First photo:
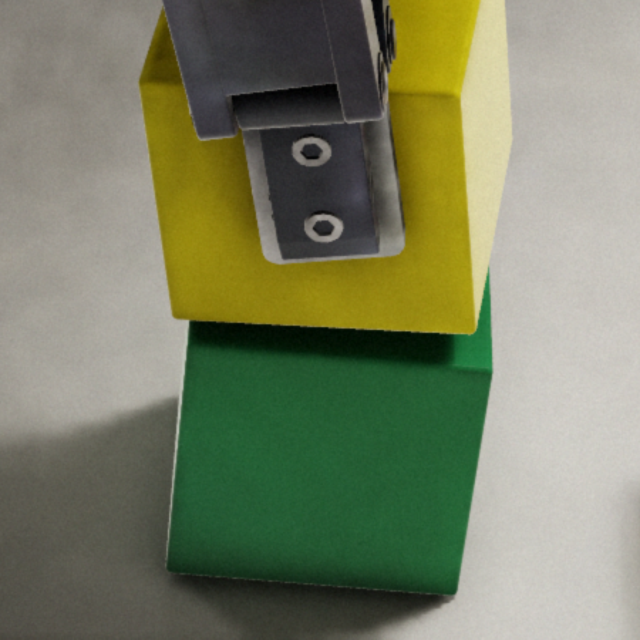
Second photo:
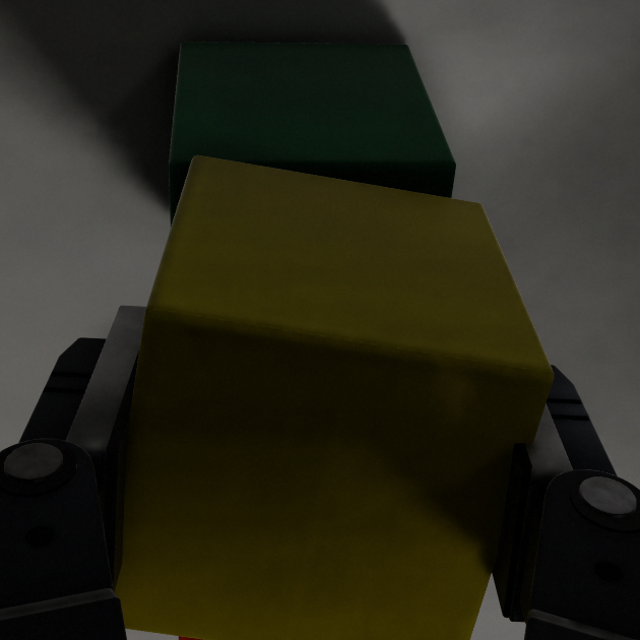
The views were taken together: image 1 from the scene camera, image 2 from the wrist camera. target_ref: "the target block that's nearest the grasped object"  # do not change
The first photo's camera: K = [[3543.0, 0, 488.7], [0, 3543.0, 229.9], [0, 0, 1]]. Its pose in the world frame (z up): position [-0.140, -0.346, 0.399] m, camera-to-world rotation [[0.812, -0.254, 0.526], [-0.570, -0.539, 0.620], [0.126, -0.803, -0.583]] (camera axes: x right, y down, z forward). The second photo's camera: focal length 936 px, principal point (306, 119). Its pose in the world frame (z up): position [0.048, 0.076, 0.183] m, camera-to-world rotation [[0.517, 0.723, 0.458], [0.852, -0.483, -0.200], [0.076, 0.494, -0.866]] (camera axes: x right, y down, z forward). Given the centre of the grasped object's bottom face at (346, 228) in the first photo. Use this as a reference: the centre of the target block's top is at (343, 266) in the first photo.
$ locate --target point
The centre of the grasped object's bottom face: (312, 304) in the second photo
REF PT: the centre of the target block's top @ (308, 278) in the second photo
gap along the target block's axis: 7.5 mm
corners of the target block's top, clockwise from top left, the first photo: (200, 166), (489, 192), (495, 372), (185, 345)
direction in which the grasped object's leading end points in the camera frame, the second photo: [0.00, -0.33, 0.94]
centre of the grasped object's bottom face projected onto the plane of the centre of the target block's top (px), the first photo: (341, 265)
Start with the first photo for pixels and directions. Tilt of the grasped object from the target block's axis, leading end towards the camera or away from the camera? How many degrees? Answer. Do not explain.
5° away
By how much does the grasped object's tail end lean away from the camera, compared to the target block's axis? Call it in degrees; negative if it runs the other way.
-5
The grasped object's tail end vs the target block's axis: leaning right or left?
left
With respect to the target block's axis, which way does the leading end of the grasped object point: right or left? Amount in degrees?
10° right
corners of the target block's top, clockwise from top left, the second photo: (166, 163), (459, 162), (427, 375), (173, 381)
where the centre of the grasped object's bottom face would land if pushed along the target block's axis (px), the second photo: (309, 277)
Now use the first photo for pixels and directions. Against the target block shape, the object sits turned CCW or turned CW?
CW
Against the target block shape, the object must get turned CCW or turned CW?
CCW
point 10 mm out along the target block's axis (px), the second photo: (312, 315)
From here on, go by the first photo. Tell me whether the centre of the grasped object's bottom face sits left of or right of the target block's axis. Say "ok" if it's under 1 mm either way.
ok
